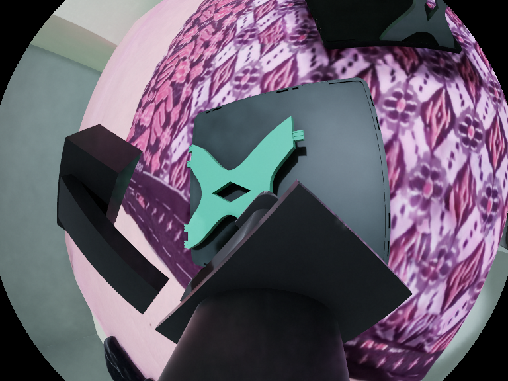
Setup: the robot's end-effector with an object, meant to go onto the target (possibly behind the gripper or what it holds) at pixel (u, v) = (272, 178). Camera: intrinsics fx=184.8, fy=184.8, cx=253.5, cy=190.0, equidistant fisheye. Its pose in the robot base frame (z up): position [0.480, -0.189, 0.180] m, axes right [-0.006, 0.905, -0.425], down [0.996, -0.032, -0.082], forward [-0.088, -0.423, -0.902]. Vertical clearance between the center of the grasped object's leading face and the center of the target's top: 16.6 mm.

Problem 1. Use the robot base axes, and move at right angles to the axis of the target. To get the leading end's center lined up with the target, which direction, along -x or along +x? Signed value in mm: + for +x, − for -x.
-14.7

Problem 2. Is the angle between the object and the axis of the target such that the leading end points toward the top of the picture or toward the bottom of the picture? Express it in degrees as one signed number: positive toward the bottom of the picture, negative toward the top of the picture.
1

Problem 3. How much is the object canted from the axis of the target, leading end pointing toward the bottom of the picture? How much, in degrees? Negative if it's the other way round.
1

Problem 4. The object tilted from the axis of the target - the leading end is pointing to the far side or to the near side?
near side

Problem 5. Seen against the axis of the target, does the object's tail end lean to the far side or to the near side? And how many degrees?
far side, 6°

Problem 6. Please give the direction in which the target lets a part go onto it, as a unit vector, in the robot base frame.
[0.00, 0.00, -1.00]

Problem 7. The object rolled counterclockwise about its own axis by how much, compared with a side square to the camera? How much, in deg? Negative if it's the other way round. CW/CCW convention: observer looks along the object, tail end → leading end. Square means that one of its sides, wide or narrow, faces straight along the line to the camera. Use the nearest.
11

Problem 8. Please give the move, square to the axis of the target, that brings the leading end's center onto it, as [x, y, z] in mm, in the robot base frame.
[-14.7, 33.5, 0.0]

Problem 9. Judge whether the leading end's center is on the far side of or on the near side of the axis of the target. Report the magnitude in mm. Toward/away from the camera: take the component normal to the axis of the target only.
far side, 28.5 mm

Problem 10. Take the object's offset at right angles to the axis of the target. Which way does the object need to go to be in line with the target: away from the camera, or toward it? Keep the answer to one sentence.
It needs to go toward the camera.

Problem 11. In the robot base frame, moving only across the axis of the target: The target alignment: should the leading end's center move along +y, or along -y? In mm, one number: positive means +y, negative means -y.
33.5

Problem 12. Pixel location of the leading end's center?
[234, 192]

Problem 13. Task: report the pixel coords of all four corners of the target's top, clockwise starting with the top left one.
[194, 114], [365, 76], [386, 281], [191, 264]

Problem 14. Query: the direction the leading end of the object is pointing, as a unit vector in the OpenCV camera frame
[0.52, 0.12, 0.85]

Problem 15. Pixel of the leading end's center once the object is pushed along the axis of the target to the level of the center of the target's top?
[242, 193]

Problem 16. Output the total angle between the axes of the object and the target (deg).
6°
